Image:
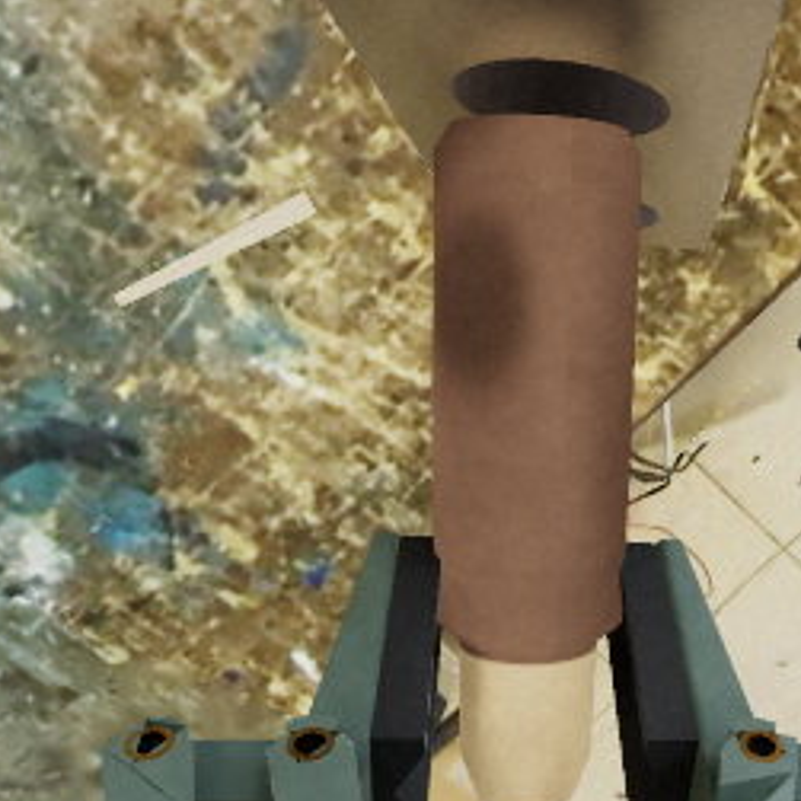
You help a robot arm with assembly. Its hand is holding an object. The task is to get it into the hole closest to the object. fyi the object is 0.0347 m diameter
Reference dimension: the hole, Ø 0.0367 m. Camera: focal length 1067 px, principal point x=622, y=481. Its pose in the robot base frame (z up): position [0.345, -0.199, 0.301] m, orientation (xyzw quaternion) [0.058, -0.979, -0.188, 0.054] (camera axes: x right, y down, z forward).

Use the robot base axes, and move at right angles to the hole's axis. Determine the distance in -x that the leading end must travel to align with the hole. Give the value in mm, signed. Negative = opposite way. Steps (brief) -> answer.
Move right ≈ 3.2 mm, along [-1.00, -0.01, 0.03]
Move away from the camera ≈ 0.1 mm, along [-0.03, 0.37, -0.93]
x: 3.2 × -1.0 + 0.1 × -0.03 = -3.2 mm
Final answer: 3.2
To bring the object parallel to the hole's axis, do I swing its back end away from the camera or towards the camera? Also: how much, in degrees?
9 deg towards
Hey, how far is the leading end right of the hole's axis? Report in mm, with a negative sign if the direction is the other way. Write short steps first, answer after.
Leading end at x=539, y=129, hole at x=561, y=103
Gap along the axis ≈ 4.8 mm
Pushed straight in, it lands at x=542, y=100
Its miss has a component of 19.3 px left
Scale that way ≈ 6.01 px/mm
Offset = 19.3 / 6.01 = 3.2 mm
Final answer: -3.2
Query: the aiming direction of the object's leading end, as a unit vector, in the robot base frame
[0.08, -0.97, -0.21]
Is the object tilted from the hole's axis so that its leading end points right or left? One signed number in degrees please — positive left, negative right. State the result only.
4
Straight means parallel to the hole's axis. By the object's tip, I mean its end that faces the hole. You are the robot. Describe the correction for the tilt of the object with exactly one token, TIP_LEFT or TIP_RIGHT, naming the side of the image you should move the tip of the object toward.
TIP_RIGHT
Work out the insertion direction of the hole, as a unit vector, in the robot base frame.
[0.00, -0.93, -0.37]
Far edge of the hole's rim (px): x=557, y=138
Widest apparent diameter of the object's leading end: 191 px
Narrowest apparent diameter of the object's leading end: 30 px
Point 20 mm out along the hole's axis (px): x=550, y=222
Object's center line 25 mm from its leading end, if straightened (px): x=525, y=278
